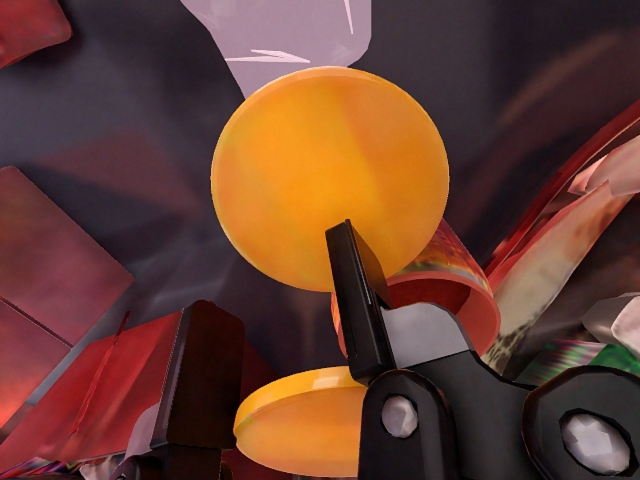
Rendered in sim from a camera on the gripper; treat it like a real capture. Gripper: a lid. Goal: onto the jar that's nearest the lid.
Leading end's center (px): (348, 424)
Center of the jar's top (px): (416, 336)
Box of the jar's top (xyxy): [337, 274, 501, 381]
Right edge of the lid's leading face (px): (462, 411)
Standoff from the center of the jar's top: 31.7 mm
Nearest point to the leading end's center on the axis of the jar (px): (445, 425)
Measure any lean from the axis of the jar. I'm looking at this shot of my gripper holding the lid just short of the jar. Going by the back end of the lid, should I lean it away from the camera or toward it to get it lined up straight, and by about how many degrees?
Toward the camera, 5°
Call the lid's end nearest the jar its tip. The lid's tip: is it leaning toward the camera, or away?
toward
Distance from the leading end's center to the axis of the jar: 28.4 mm
